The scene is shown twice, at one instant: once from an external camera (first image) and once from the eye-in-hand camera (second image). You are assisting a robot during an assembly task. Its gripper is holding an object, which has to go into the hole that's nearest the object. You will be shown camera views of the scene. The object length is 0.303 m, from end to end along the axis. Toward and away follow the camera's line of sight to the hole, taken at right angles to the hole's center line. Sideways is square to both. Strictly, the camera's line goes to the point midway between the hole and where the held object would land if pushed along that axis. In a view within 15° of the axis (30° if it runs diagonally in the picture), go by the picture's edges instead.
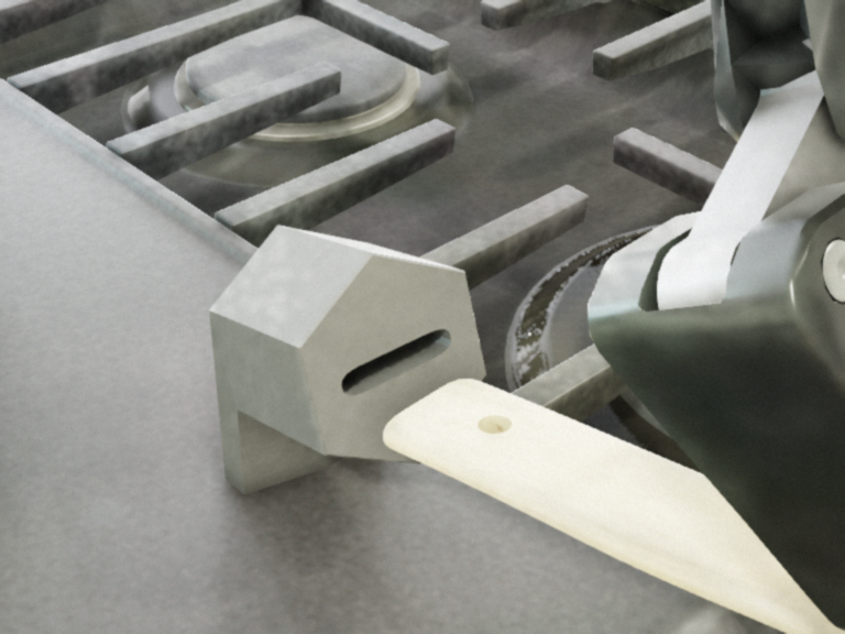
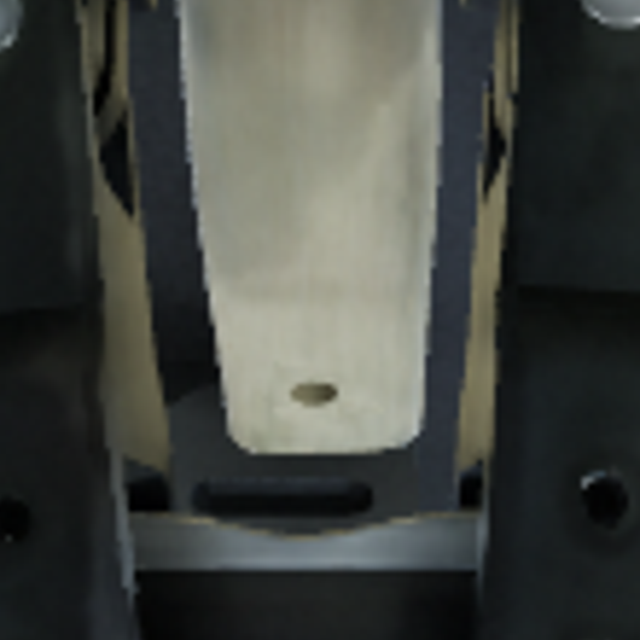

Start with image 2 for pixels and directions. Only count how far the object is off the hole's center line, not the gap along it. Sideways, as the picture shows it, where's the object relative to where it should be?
Too far right
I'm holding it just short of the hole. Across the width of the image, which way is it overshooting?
To the right.
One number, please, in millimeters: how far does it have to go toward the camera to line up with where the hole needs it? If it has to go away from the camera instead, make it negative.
+7 mm
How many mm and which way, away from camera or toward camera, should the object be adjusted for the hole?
7 mm toward the camera.
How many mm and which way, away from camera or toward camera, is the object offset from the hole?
7 mm away from the camera.
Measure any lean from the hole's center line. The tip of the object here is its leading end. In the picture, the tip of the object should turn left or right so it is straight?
left
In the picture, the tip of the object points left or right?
right
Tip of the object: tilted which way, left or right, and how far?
13° to the right
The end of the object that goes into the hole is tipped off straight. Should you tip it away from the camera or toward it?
away
